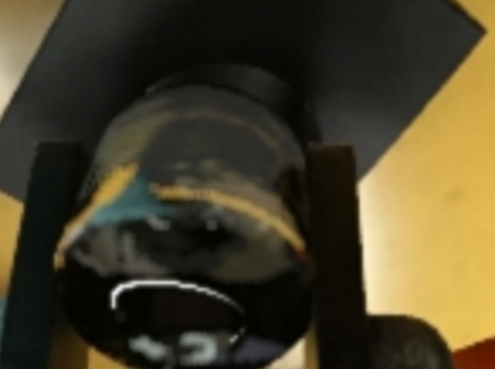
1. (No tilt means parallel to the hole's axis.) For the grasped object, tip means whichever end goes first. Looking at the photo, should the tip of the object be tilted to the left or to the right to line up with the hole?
To the left.

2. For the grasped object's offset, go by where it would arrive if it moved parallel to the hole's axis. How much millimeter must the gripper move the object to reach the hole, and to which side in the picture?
3.8 mm to the right

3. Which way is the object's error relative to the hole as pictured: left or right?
Left

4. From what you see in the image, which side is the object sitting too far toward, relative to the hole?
The left
